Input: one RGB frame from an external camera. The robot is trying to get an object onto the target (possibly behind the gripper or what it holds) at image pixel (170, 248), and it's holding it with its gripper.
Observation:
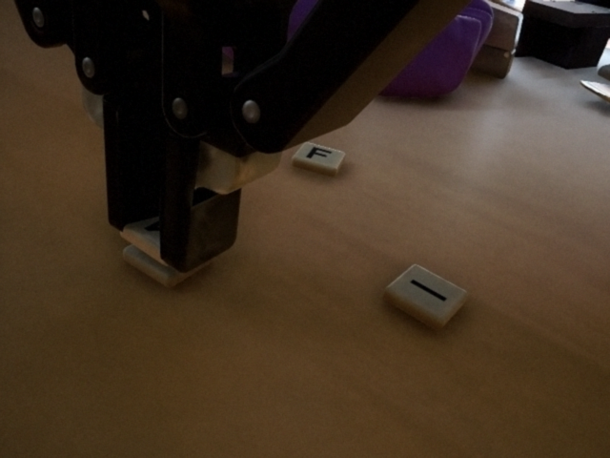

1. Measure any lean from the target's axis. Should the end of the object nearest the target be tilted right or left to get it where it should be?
right
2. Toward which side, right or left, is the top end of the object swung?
right
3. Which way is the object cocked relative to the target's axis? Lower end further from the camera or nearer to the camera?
Nearer
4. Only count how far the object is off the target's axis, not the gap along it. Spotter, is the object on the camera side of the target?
Yes
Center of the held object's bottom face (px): (167, 243)
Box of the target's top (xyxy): [120, 222, 218, 278]
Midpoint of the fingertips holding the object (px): (172, 237)
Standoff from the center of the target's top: 4.2 mm
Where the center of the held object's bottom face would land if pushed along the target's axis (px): (167, 256)
